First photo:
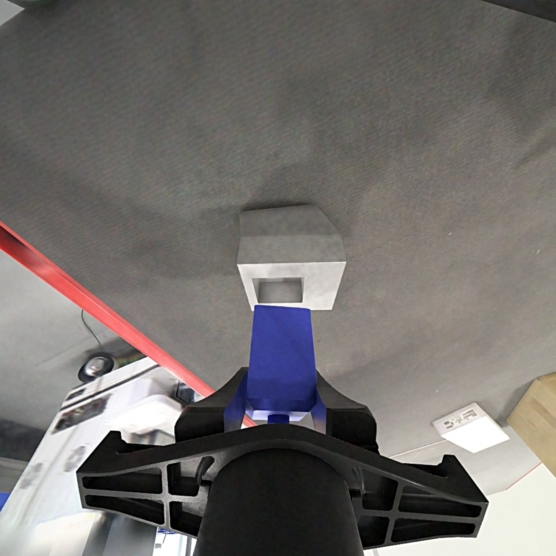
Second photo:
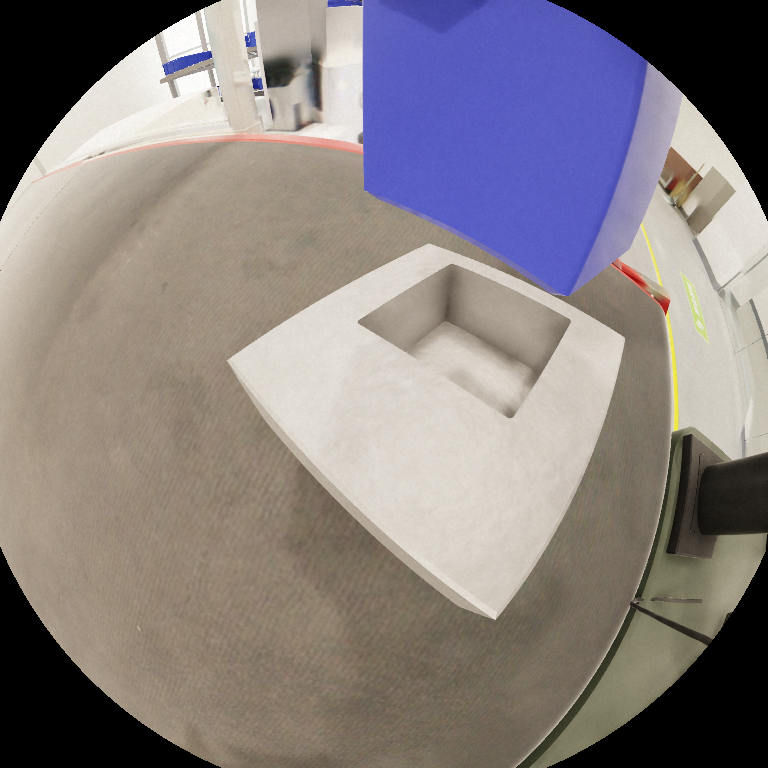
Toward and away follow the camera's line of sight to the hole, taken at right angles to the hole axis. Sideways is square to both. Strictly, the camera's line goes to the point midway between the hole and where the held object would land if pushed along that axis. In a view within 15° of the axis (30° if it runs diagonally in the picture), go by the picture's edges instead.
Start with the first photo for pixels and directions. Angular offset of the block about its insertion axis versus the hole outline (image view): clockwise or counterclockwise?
clockwise

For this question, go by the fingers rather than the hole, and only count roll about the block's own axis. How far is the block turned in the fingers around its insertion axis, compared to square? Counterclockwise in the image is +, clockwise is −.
-8.0°

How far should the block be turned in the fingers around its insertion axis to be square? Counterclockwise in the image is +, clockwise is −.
8.0°

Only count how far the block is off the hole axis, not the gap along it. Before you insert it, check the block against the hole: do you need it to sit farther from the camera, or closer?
Farther

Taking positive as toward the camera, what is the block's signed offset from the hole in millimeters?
+4.8 mm

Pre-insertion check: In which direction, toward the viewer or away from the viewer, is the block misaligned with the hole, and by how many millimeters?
Toward the viewer, 4.8 mm

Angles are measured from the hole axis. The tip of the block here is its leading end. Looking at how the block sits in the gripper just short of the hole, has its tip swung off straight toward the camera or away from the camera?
Its tip has swung 5.0° away from the camera.
